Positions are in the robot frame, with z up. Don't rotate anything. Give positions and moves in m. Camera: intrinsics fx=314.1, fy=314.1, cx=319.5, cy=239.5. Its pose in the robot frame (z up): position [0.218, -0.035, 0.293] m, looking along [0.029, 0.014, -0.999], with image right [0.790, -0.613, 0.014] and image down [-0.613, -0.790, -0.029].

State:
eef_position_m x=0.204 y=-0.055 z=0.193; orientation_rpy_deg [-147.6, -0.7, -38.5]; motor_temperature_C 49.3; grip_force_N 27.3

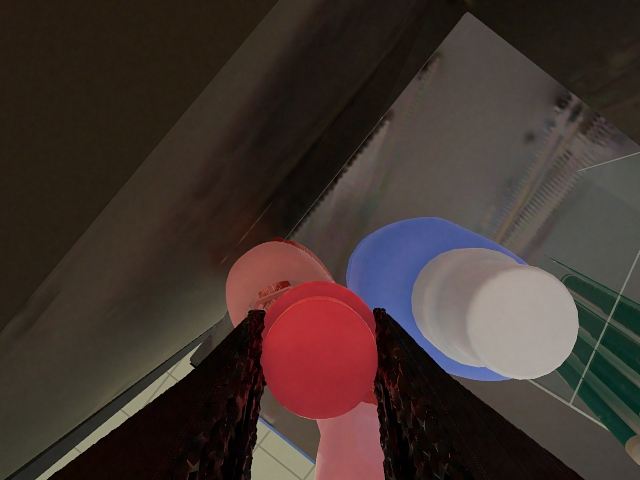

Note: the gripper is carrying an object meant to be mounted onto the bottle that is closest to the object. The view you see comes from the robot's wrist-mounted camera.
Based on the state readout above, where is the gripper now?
x=0.204 y=-0.055 z=0.193
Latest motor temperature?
49.3 C
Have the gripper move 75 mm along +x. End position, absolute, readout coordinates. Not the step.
x=0.279 y=-0.055 z=0.193
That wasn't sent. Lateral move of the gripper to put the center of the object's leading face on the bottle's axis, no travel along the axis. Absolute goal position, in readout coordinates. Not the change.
x=0.196 y=-0.049 z=0.193
